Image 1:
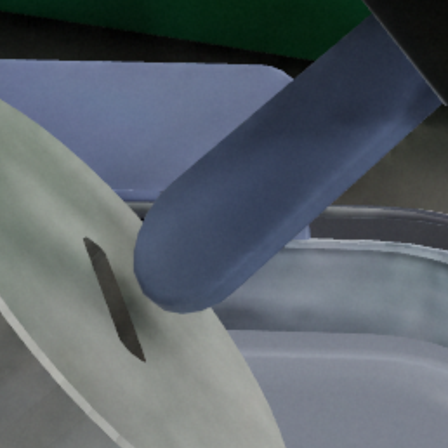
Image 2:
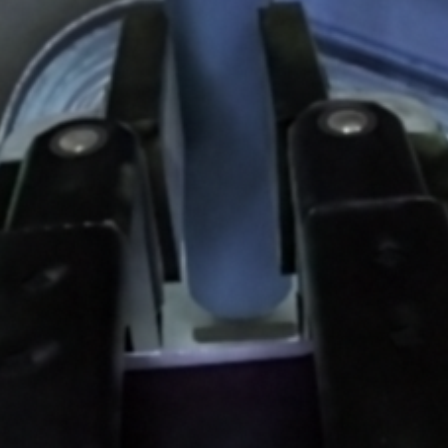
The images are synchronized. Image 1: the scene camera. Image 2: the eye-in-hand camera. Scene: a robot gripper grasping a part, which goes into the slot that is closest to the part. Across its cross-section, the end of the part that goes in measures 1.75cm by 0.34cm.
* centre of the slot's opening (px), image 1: (113, 297)
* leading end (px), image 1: (143, 288)
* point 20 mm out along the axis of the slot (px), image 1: (265, 174)
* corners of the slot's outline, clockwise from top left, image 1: (79, 231), (105, 250), (148, 366), (122, 346)
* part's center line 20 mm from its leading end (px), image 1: (293, 161)
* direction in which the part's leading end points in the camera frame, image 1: [-0.76, 0.64, 0.08]
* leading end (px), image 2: (243, 314)
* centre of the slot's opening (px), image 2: (244, 332)
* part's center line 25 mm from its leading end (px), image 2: (231, 195)
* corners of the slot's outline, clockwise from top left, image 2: (191, 327), (296, 321), (299, 337), (191, 343)
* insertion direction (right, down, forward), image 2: [0.02, 0.78, 0.63]
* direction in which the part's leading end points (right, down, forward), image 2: [0.07, 0.78, 0.62]
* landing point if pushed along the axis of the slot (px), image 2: (243, 326)
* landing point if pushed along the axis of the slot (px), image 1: (123, 304)
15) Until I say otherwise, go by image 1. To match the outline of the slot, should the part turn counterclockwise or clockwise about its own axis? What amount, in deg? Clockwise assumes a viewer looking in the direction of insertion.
1° counterclockwise
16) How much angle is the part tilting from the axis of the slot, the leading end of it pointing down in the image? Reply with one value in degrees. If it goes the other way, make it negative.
+1
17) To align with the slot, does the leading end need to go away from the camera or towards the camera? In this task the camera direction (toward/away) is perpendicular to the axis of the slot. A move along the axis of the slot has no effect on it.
towards
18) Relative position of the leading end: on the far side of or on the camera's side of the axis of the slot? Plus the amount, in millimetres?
1.1 mm to the far side
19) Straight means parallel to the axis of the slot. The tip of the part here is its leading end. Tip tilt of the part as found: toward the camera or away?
As found, the tip is tilted 3° toward the camera.
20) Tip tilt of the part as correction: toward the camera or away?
As correction, the tip should be tilted 3° away from the camera.
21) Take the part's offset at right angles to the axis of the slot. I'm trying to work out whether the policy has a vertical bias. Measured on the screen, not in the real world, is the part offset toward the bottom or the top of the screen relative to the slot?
Bottom
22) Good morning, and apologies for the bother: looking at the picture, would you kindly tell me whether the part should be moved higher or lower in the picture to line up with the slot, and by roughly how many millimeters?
Higher, by 1.2 mm
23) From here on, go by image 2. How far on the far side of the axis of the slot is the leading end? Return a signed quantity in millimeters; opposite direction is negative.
+1.6
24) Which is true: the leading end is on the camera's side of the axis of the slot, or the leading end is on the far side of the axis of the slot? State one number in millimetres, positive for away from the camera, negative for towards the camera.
+1.6
